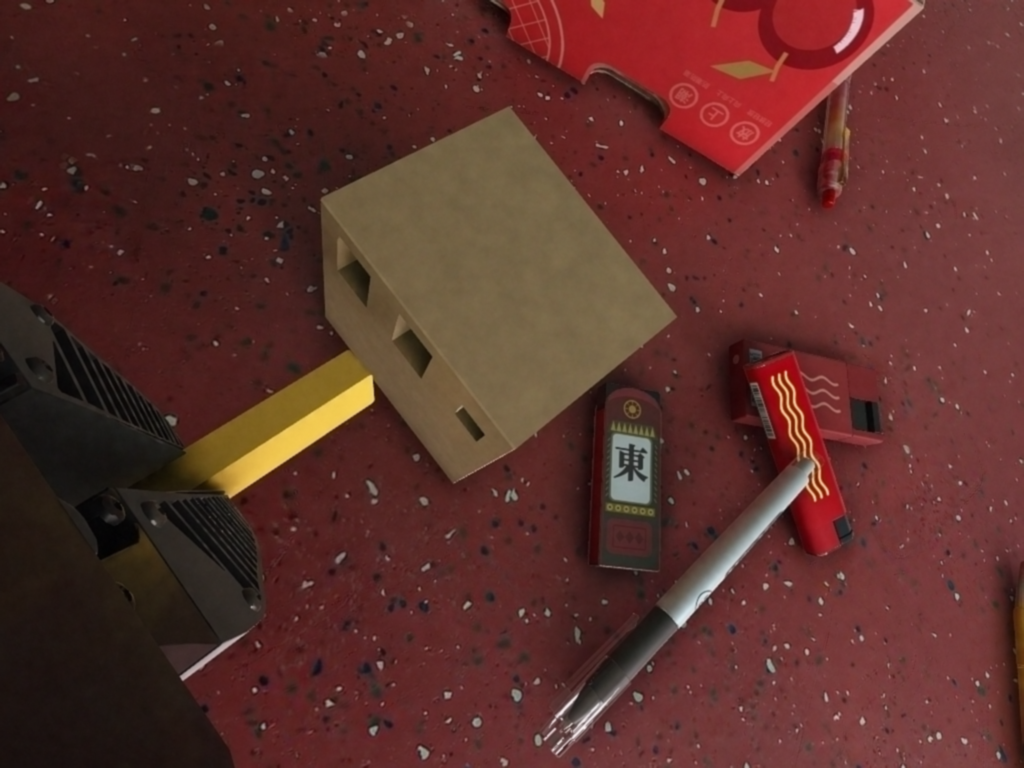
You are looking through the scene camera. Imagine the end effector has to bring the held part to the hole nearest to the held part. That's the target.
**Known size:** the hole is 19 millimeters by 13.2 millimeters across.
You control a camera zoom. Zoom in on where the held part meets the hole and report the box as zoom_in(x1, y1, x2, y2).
zoom_in(120, 150, 520, 550)
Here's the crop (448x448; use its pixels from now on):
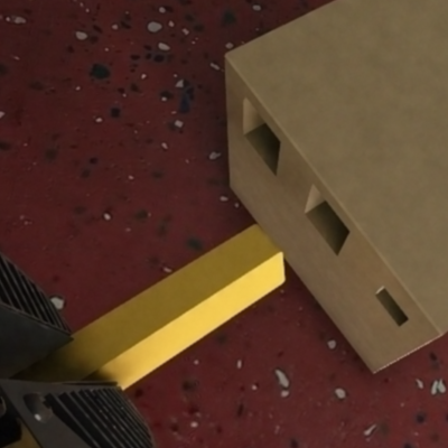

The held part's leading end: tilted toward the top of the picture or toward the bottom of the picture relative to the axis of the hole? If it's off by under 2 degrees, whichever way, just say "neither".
neither

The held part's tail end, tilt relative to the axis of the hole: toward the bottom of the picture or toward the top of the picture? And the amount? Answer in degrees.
1 degree up

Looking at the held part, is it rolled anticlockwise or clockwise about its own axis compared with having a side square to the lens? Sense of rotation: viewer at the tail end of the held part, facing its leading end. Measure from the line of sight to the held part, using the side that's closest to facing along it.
anticlockwise

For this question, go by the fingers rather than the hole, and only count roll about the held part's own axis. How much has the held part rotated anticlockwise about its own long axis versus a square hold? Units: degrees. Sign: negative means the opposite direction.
13

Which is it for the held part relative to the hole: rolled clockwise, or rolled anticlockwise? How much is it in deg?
13 degrees anticlockwise

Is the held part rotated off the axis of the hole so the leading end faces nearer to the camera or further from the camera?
further

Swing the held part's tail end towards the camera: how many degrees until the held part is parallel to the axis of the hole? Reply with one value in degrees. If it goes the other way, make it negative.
-3

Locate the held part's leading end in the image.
(271, 253)

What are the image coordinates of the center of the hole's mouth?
(325, 221)

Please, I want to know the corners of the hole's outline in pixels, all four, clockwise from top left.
(312, 182), (349, 231), (337, 256), (304, 213)

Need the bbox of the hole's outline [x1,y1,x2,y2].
[304, 182, 349, 256]

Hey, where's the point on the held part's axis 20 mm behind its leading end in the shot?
(188, 306)

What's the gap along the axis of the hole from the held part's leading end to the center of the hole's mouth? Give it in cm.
1.4 cm

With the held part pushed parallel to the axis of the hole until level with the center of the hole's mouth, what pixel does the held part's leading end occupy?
(325, 218)

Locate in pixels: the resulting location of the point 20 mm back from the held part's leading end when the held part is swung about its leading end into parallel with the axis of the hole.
(189, 307)

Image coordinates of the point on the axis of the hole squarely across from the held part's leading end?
(272, 256)
